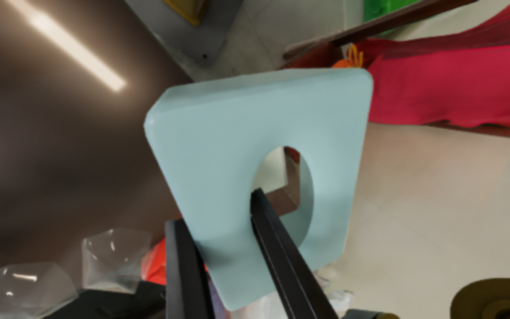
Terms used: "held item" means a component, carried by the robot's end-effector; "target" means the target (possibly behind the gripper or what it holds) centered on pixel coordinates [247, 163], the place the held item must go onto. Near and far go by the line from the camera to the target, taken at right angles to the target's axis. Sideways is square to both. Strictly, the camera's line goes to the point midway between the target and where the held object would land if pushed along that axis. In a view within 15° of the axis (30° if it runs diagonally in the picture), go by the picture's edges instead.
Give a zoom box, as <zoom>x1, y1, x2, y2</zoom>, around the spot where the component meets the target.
<zoom>110, 30, 360, 280</zoom>
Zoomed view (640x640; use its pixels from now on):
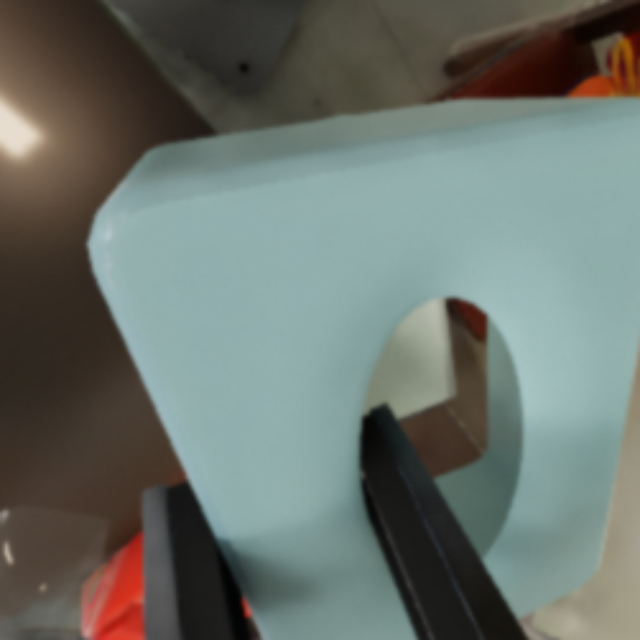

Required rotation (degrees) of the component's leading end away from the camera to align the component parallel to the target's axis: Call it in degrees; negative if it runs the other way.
-1

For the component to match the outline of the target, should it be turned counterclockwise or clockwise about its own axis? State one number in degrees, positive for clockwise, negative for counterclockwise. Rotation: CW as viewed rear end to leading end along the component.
-4

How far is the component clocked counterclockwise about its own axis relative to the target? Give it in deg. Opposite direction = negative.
-4

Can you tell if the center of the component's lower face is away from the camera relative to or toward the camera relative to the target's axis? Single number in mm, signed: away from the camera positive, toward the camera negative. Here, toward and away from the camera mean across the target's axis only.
-5

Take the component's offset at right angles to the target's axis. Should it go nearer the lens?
No

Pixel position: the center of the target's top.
(352, 342)

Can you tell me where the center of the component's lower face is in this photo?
(363, 353)

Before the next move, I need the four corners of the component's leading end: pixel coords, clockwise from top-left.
(119, 151), (490, 94), (492, 458), (269, 546)

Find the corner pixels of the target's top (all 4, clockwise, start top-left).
(195, 261), (434, 192), (458, 397), (282, 469)

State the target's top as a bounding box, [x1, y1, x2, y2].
[195, 192, 458, 469]

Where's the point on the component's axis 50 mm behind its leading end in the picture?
(420, 431)

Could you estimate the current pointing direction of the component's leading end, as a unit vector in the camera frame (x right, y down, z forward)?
[-0.34, -0.39, 0.86]

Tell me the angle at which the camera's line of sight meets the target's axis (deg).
31°

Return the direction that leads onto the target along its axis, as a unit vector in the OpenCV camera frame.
[-0.34, -0.40, 0.85]

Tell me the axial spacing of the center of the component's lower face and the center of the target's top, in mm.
19 mm

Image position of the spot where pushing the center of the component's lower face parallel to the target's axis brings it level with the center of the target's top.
(349, 332)

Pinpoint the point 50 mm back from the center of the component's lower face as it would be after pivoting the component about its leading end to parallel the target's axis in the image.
(421, 432)
